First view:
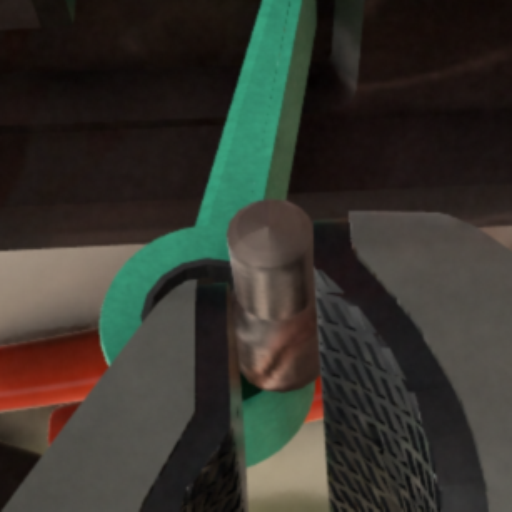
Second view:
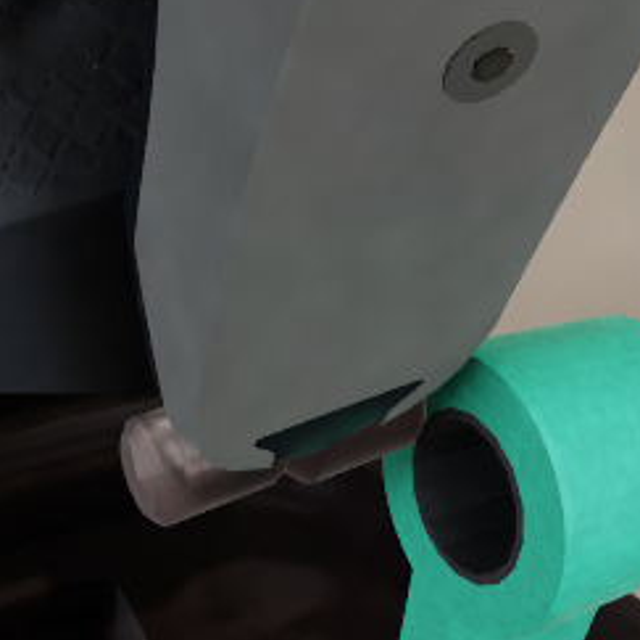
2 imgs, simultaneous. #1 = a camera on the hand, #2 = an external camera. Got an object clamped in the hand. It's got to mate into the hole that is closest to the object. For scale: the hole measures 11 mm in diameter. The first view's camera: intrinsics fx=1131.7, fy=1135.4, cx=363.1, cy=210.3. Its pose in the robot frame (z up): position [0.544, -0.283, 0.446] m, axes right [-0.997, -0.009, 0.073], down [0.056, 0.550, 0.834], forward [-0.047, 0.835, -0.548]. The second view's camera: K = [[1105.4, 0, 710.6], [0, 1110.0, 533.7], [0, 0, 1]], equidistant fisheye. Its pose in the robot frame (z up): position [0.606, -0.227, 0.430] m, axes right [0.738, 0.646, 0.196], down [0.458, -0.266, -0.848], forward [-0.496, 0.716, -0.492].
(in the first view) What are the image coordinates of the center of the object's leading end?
(283, 357)

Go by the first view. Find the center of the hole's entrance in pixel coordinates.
(205, 313)

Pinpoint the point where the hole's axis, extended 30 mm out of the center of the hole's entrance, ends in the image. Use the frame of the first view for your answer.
(163, 127)

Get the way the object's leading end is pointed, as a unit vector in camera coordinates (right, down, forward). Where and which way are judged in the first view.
[0.00, 0.63, 0.78]

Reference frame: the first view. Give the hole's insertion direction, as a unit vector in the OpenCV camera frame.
[-0.01, 0.55, 0.84]

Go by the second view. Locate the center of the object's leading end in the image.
(398, 383)

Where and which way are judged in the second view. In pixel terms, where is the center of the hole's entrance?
(464, 498)

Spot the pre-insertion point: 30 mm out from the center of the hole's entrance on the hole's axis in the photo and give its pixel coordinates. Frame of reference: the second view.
(52, 634)

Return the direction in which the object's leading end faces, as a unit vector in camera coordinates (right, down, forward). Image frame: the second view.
[0.66, -0.35, 0.67]

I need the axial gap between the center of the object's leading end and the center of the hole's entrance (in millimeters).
1 mm

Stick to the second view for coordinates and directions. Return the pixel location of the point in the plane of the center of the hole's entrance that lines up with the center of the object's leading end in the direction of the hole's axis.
(408, 381)

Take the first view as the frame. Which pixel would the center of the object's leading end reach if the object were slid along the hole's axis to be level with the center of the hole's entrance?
(284, 360)

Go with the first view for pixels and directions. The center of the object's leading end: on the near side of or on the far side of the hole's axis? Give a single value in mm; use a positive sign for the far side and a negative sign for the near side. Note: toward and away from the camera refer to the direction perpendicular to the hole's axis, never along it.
-7

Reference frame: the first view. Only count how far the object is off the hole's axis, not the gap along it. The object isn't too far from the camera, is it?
No, it isn't.

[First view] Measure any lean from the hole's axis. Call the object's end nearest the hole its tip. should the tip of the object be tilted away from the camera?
yes

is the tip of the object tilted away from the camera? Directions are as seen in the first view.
no

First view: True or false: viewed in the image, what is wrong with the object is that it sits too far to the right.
True

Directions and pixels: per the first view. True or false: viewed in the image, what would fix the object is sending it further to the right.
False
